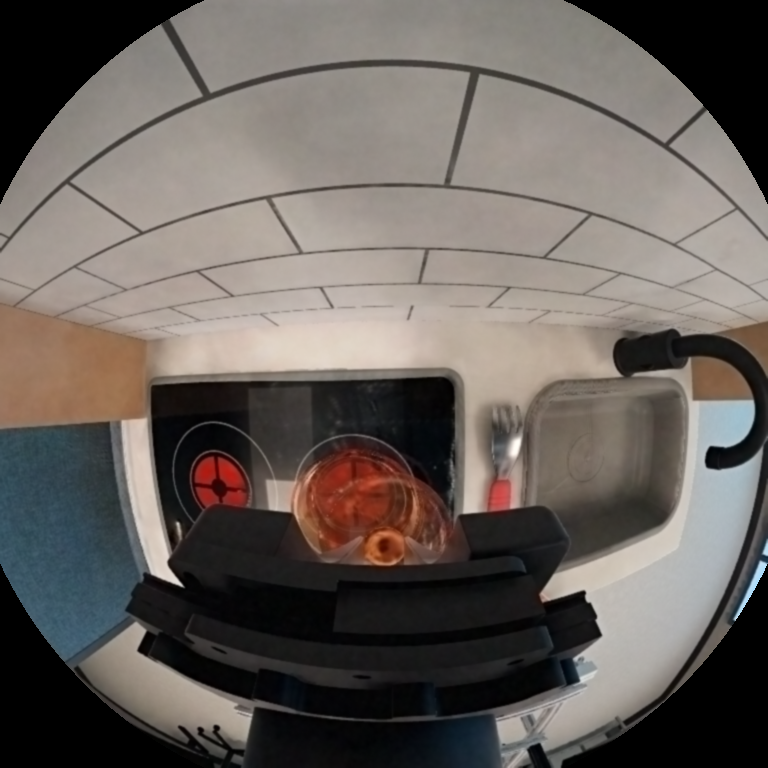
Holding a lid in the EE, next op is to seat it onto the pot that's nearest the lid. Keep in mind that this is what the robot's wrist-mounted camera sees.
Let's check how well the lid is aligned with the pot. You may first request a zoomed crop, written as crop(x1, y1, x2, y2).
crop(220, 380, 550, 710)
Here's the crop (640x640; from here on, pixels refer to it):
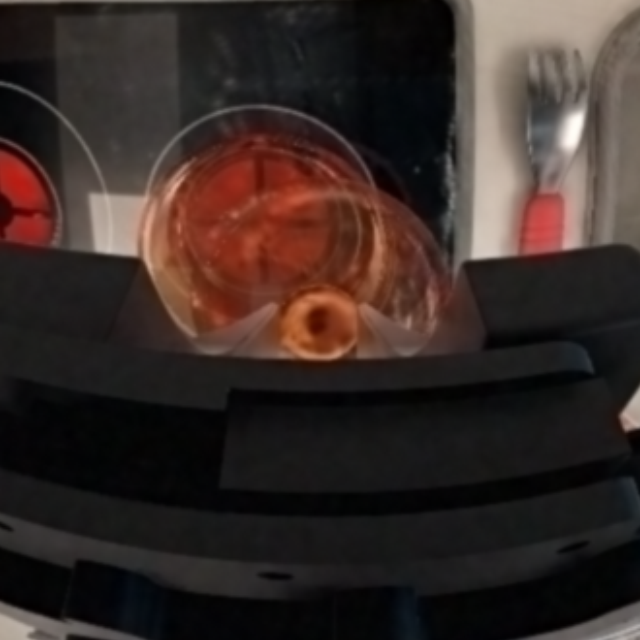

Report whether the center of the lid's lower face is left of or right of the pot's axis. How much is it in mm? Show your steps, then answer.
Leading end at (319, 302), pot at (264, 260)
Gap along the axis ≈ 11.9 mm
Pushed straight on, it lands at (319, 286)
Its miss has a component of 58.0 px right
Scale that way ≈ 2.98 px/mm
Offset = 58.0 / 2.98 = 19.5 mm
So: 19.5 mm right

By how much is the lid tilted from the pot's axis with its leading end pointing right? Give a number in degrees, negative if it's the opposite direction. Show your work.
Leading end at (319, 302)
20 mm back along its center line: (318, 320)
If it were straight, that would be at (319, 332)
The difference has a component of 2.8 px left
At about 3.5 px/mm, that's 2.8 / 3.5 = 0.8 mm
Its back end leans asin(0.8 / 20) = 2° that way, so its leading end points right
So: +2

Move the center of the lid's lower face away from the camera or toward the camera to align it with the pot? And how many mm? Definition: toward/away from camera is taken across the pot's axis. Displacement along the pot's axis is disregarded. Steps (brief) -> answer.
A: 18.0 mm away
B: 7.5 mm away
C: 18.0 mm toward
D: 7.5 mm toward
Leading end at (319, 302), pot at (264, 260)
Gap along the axis ≈ 11.9 mm
Pushed straight on, it lands at (319, 286)
Its miss has a component of 19.6 px away from the camera
Scale that way ≈ 2.6 px/mm
Offset = 19.6 / 2.6 = 7.5 mm
So: D

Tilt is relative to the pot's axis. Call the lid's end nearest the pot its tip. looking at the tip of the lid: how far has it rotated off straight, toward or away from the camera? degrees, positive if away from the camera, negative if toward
+11°

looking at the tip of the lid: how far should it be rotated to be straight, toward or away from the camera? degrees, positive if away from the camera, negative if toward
-11°
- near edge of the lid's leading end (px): (335, 177)
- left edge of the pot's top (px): (142, 241)
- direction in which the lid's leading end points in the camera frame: [0.02, 0.24, 0.97]
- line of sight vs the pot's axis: 24°
